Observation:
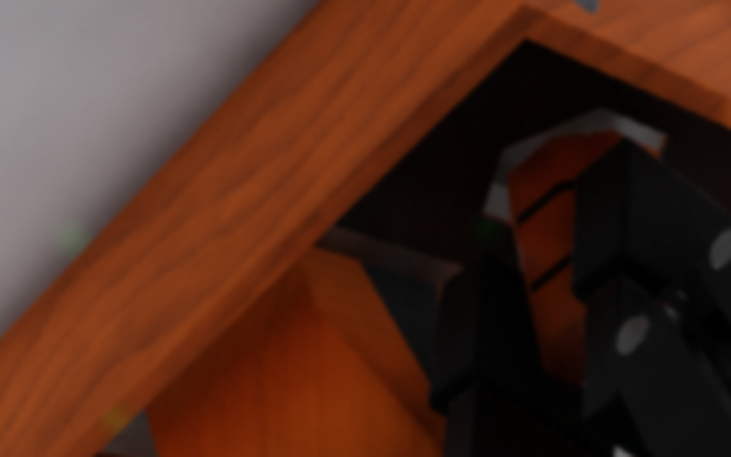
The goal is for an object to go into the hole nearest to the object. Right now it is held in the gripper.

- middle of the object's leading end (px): [581, 178]
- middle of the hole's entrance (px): [575, 177]
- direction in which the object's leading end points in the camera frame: [-0.18, -0.75, 0.64]
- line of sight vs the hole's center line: 54°
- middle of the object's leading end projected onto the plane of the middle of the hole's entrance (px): [576, 166]
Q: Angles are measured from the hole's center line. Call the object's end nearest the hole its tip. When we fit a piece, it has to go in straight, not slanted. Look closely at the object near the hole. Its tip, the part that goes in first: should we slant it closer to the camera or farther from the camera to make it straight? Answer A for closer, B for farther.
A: A
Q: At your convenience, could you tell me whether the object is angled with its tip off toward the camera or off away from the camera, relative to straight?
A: Away
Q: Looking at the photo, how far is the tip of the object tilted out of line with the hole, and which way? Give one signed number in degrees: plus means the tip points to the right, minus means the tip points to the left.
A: 6°
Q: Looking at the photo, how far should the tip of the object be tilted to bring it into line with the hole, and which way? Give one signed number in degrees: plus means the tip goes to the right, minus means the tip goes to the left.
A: -6°
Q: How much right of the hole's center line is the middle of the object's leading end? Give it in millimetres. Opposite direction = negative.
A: 0.5
